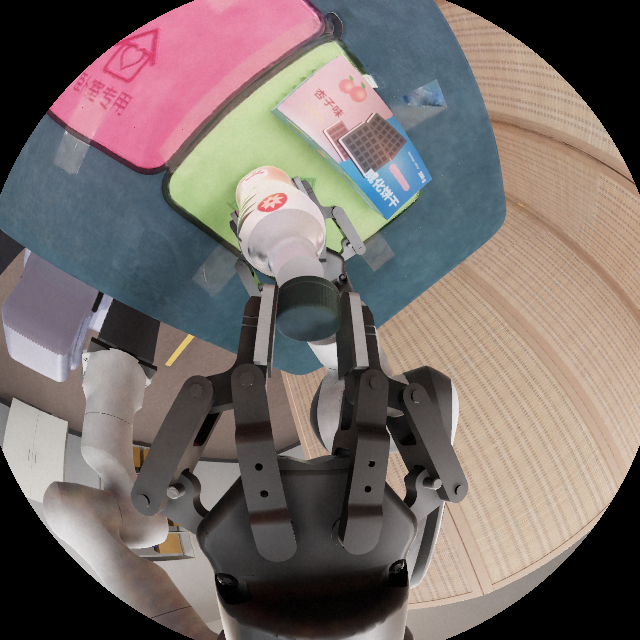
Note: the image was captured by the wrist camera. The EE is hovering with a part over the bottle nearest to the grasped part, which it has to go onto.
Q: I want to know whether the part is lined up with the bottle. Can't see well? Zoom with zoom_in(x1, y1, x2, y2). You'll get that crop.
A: zoom_in(240, 220, 350, 330)
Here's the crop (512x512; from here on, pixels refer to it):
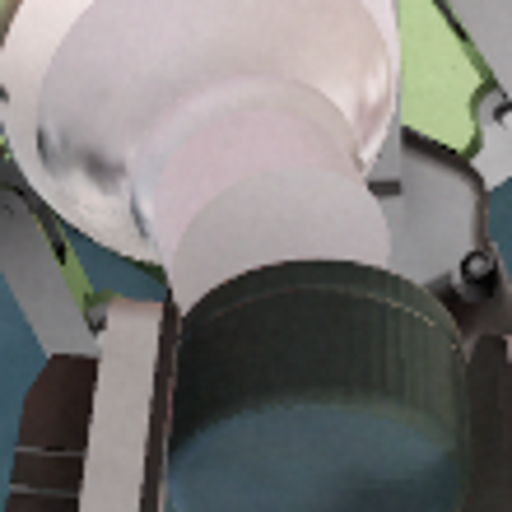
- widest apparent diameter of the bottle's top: 225 px
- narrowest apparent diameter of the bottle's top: 175 px
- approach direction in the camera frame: [-0.30, -0.71, 0.64]
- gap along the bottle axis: 17.1 mm
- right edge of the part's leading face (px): (462, 334)
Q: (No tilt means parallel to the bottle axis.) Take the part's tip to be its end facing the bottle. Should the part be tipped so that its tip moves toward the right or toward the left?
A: Its tip should move toward the left.
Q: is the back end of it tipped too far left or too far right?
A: left
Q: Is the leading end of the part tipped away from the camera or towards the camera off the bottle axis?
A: towards
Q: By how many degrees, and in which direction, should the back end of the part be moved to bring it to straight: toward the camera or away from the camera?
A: 3°, toward the camera
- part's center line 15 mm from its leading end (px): (318, 474)
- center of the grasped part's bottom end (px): (317, 360)
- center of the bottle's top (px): (282, 266)
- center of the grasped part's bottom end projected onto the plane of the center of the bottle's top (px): (279, 268)
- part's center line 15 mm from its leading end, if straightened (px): (357, 457)
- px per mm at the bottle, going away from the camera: 6.5
